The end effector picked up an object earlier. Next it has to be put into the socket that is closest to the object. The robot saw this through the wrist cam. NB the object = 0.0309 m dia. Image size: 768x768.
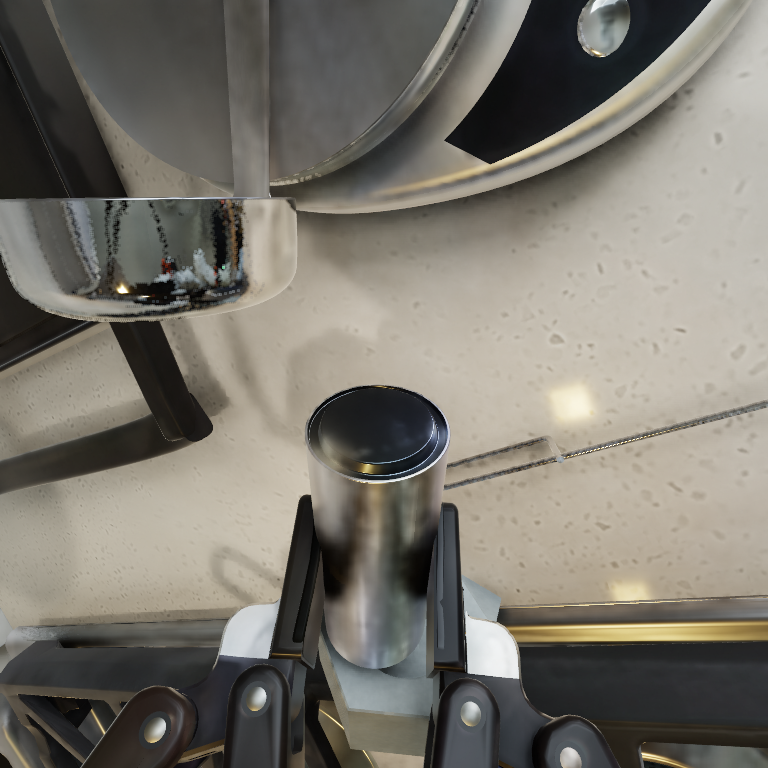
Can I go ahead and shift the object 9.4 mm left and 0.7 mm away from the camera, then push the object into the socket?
No. That move goes the wrong way. Move the object 9.4 mm right and 0.7 mm away from the camera. Then slide it straight in.
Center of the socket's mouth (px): (404, 624)
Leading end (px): (375, 615)
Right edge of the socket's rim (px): (455, 627)
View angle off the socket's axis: 27 deg
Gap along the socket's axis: 5.4 mm
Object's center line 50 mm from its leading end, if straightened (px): (376, 511)
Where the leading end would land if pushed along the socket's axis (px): (375, 624)
